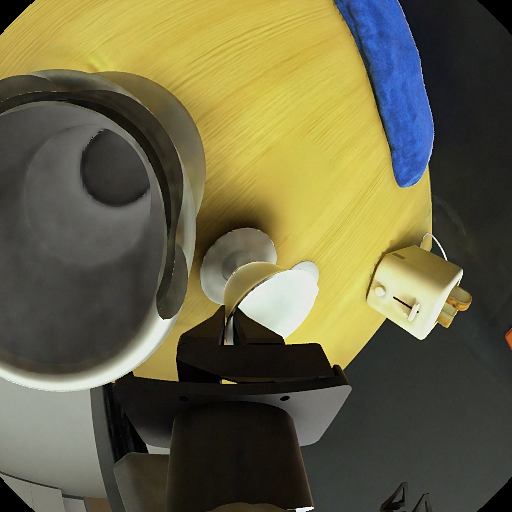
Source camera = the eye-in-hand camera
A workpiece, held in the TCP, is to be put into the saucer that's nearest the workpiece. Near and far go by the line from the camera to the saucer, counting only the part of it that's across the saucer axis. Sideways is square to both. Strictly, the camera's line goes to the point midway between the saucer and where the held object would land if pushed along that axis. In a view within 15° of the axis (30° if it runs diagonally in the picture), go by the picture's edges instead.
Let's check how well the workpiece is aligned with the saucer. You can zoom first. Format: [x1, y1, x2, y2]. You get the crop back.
[130, 180, 310, 360]
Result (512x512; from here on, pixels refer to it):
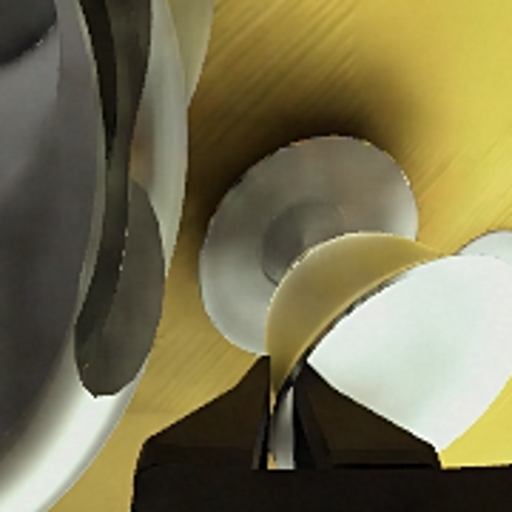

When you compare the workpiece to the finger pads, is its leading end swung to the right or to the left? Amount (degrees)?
left, 25°

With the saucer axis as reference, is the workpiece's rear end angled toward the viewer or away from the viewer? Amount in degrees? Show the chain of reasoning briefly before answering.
Leading end at (326, 284)
50 mm back along its center line: (408, 382)
If it were straight, that would be at (410, 368)
The difference has a component of 9.1 px away from the viewer
At about 2.18 px/mm, that's 9.1 / 2.18 = 4.2 mm
Its rear end leans asin(4.2 / 50) = 5° that way, so its leading end points toward the viewer
So: away, 5°

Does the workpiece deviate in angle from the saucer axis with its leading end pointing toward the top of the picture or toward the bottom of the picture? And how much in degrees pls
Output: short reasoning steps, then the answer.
Leading end at (326, 284)
50 mm back along its center line: (408, 382)
If it were straight, that would be at (410, 368)
The difference has a component of 11.9 px toward the bottom of the picture
At about 3.56 px/mm, that's 11.9 / 3.56 = 3.3 mm
Its rear end leans asin(3.3 / 50) = 4° that way, so its leading end points toward the top of the picture
So: up, 4°

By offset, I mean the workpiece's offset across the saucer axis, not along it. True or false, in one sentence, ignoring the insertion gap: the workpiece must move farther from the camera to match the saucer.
True, it must move farther from the camera.

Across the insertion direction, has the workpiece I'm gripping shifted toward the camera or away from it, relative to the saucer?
It has shifted toward the camera.

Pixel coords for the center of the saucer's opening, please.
(317, 255)

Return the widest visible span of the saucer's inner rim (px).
226 px

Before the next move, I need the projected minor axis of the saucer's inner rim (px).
178 px

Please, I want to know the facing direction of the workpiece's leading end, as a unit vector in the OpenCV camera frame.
[-0.50, -0.48, 0.72]

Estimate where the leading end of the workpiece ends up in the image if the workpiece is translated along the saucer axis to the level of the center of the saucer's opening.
(292, 250)
